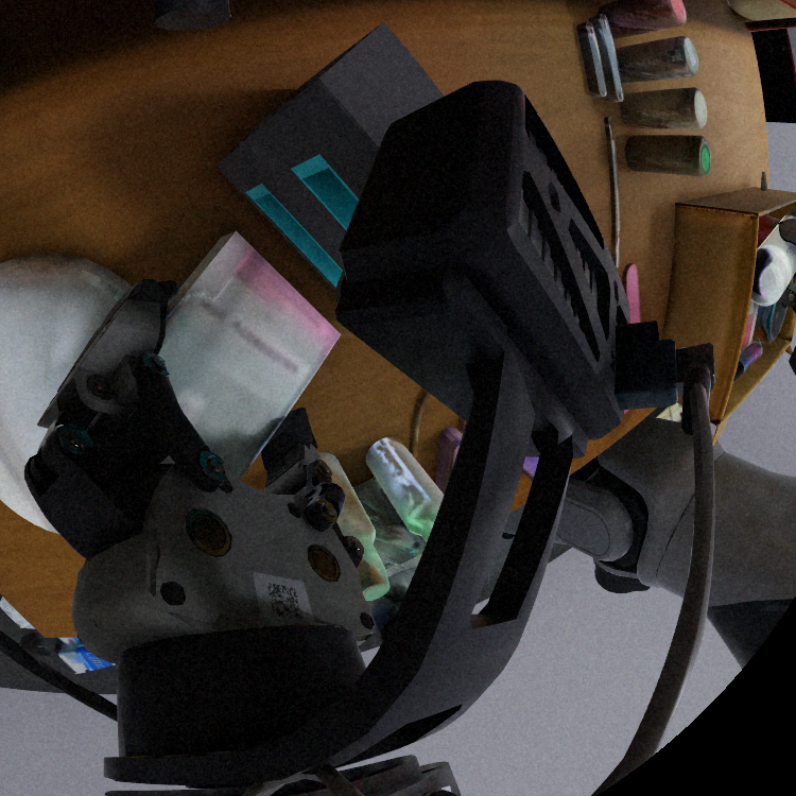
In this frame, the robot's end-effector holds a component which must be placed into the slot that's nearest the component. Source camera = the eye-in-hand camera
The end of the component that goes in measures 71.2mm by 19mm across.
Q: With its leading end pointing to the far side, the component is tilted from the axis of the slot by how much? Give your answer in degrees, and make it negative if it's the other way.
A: +5

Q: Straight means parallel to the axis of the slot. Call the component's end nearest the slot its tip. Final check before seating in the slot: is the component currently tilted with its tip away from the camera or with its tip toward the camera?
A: It is tilted with its tip 5° away from the camera.

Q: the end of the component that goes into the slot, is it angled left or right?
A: left

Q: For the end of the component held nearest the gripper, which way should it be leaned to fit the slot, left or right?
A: left
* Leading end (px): (282, 286)
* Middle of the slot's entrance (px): (312, 251)
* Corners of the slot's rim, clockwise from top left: (254, 200), (269, 193), (369, 301), (348, 299)
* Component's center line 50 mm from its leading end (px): (216, 371)

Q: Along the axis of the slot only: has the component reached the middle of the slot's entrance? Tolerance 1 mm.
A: No
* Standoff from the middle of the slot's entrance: 22.7 mm
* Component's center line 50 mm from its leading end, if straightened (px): (211, 368)
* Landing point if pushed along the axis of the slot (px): (311, 251)
